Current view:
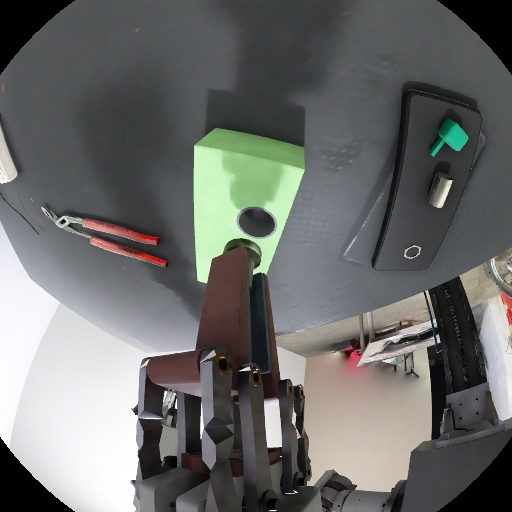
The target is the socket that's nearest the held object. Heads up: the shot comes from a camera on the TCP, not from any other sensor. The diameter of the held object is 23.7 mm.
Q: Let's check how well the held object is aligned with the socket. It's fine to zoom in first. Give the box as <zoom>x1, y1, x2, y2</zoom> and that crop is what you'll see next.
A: <zoom>190, 180, 290, 280</zoom>
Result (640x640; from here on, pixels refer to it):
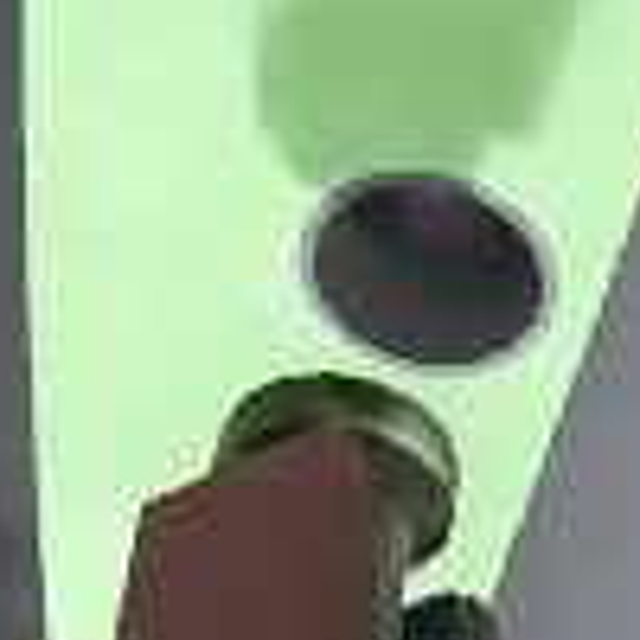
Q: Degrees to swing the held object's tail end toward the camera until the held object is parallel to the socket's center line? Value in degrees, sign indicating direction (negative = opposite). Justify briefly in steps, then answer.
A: If it were straight, the held object would be seen about 49° from end-on
It's seen about 48° from end-on
Its tail end leans 49 - 48 = 1° toward the camera, so its leading end points away from the camera
So: -1
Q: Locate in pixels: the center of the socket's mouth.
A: (426, 279)
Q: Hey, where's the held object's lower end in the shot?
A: (337, 460)
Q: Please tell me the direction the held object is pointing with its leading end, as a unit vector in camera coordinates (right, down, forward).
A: [0.08, -0.74, 0.67]
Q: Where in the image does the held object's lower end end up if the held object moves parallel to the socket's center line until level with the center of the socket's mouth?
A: (391, 280)
